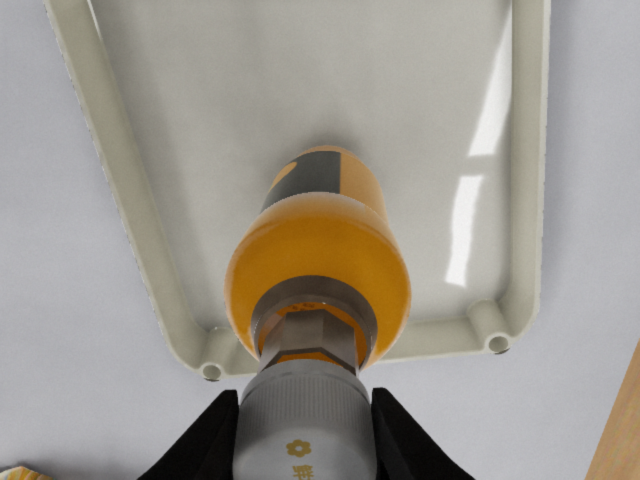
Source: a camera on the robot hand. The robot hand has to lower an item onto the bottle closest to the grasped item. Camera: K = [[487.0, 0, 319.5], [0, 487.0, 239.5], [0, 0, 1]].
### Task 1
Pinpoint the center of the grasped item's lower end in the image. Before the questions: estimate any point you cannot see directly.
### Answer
(305, 408)
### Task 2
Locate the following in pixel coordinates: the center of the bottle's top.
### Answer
(308, 388)
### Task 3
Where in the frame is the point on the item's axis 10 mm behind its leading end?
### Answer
(305, 443)
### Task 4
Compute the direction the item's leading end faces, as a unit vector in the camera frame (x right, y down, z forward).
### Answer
[-0.02, -0.47, 0.88]
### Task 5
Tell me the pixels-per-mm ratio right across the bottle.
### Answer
4.1
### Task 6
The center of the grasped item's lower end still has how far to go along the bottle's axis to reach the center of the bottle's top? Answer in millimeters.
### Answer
4 mm
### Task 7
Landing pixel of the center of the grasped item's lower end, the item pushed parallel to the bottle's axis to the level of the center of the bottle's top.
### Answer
(306, 397)
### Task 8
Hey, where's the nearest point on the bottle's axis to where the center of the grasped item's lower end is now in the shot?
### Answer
(307, 399)
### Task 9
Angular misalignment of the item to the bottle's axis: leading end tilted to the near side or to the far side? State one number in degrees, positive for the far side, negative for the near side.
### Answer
-2
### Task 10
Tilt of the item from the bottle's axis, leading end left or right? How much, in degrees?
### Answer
4 degrees left
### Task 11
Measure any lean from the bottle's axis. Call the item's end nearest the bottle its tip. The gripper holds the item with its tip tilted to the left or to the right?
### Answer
The tip is tilted to the left.
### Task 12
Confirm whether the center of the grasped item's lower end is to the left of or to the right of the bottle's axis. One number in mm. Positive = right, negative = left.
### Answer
0
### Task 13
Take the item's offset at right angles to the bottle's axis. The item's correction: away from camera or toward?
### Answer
Toward the camera.
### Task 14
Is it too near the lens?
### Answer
No
